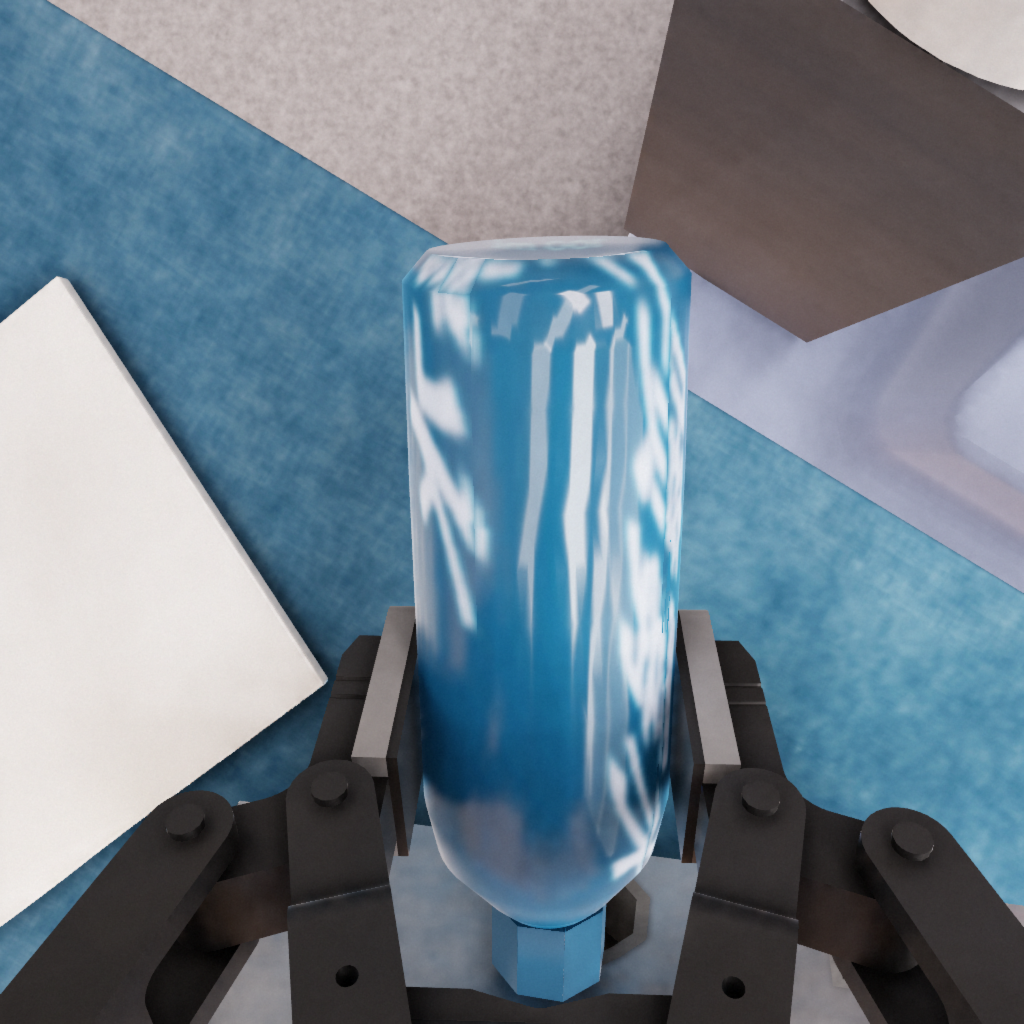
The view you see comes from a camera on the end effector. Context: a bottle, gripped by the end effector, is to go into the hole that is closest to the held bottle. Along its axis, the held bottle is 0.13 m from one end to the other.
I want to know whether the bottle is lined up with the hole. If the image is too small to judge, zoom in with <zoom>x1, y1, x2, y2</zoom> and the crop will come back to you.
<zoom>270, 434, 860, 1024</zoom>
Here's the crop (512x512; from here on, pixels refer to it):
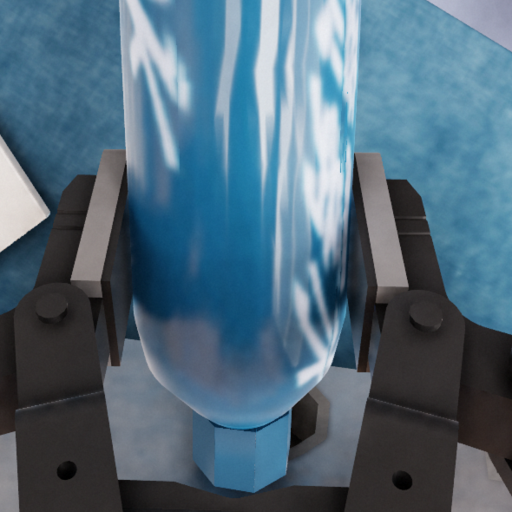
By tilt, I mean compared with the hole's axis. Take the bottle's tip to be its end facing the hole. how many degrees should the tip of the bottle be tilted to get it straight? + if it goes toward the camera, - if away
-3°
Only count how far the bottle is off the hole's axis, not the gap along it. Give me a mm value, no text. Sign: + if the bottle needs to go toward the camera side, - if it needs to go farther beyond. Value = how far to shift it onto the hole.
-15.5
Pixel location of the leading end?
(242, 452)
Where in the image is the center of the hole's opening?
(270, 411)
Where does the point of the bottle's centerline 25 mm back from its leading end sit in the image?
(242, 359)
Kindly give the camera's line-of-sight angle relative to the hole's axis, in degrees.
45°
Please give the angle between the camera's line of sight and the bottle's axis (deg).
45°
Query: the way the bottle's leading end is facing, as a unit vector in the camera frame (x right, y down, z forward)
[0.01, 0.94, 0.35]
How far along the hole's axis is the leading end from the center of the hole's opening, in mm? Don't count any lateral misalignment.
3.4 mm
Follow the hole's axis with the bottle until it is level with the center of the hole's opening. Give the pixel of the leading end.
(241, 464)
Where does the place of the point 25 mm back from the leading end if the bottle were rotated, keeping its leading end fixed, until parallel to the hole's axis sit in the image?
(242, 363)
